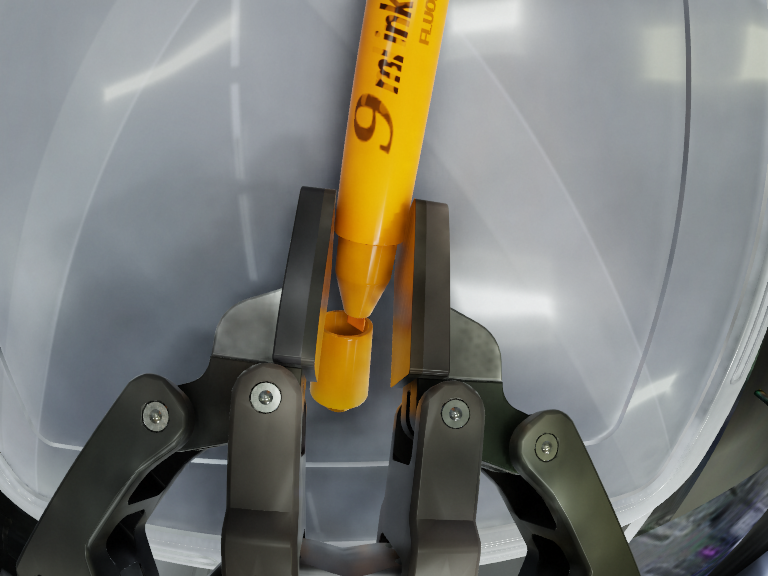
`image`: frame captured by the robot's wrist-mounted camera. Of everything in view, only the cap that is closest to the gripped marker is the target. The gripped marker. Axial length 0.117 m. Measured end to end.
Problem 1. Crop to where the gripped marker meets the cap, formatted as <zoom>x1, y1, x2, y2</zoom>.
<zoom>260, 190, 490, 420</zoom>
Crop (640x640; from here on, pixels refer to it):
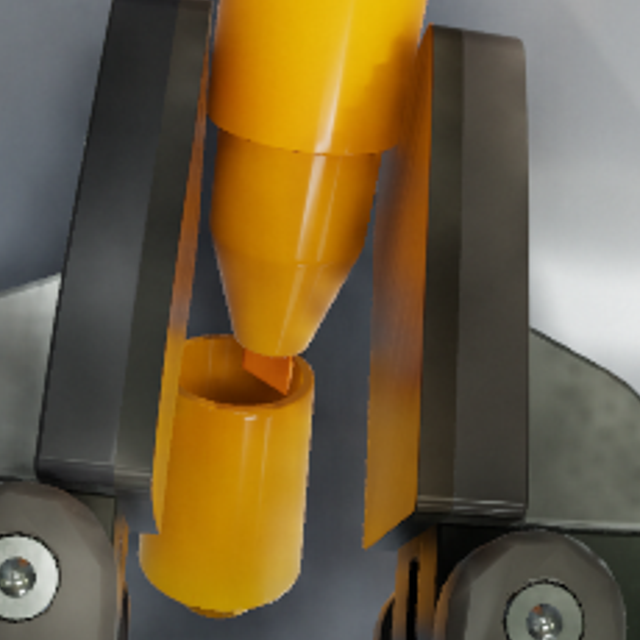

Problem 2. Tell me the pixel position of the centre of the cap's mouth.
(236, 370)

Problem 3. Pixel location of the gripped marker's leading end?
(270, 387)

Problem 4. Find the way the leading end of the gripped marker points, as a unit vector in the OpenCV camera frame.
[-0.16, 0.90, 0.40]

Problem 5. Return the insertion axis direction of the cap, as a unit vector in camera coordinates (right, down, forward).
[-0.13, 0.91, 0.40]

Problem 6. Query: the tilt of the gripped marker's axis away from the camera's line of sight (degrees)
60 degrees

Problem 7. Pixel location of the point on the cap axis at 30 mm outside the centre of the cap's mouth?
(266, 81)

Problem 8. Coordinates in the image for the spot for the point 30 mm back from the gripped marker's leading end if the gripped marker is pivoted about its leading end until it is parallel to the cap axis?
(306, 78)

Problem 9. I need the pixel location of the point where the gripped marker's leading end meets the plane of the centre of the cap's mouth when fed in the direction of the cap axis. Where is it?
(268, 406)

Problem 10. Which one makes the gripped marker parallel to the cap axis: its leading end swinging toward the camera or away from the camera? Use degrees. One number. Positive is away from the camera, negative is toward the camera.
0

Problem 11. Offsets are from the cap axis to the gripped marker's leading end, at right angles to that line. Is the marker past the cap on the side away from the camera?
No

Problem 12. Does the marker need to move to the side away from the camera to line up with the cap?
Yes

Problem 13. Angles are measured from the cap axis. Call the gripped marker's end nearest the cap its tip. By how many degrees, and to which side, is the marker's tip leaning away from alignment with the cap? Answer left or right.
2 degrees, left
